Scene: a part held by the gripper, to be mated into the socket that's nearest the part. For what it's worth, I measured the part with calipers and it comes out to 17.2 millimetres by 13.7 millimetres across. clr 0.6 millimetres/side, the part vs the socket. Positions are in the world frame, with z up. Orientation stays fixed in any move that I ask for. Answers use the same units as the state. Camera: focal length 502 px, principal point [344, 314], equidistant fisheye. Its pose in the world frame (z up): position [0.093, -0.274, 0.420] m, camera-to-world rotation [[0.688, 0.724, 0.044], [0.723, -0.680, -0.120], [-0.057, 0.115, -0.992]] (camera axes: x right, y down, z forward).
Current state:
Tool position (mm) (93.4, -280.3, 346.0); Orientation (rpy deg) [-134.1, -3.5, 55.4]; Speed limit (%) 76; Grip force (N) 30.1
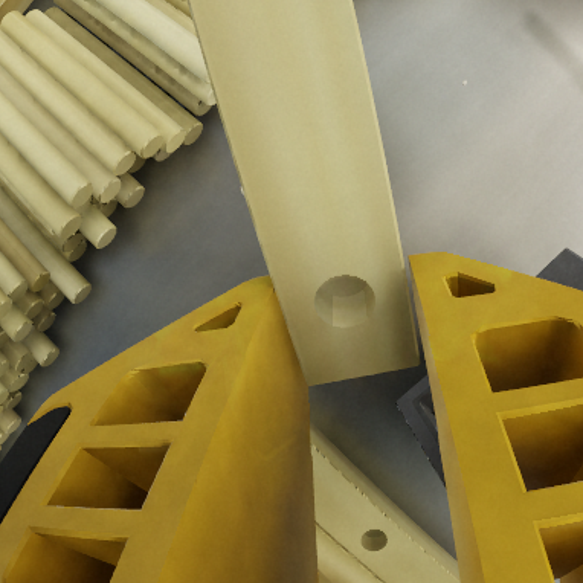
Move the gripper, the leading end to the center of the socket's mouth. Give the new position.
(119.9, -275.3, 316.1)

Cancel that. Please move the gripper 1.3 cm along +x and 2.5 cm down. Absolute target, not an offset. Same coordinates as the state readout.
(106.4, -280.3, 321.0)
